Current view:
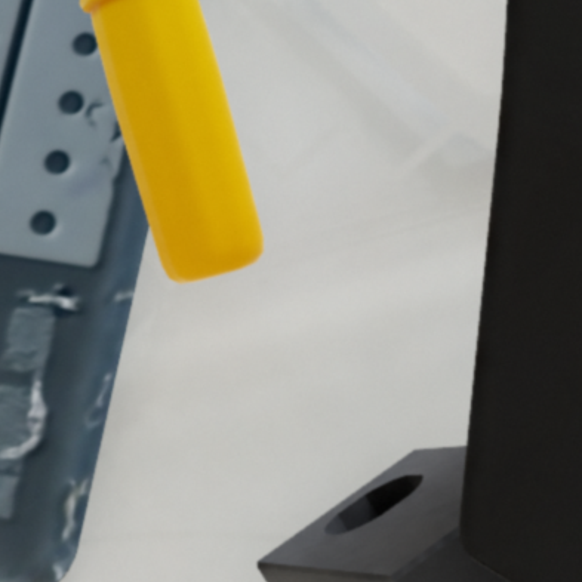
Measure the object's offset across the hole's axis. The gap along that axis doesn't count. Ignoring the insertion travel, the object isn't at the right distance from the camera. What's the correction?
Move it farther from the camera.
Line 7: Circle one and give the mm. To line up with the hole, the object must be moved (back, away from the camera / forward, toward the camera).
Back, away from the camera, 2.6 mm
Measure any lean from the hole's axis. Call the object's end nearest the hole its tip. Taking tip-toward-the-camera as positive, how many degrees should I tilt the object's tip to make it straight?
-3.9 degrees
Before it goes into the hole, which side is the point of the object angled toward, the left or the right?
It's angled toward the left.
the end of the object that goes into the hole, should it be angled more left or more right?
right
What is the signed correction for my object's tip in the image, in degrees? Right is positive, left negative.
15.7°
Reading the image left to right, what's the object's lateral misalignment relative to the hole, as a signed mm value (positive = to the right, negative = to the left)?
-1.2 mm
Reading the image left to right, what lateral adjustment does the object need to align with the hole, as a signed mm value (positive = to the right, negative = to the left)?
+1.2 mm
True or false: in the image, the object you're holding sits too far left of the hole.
True
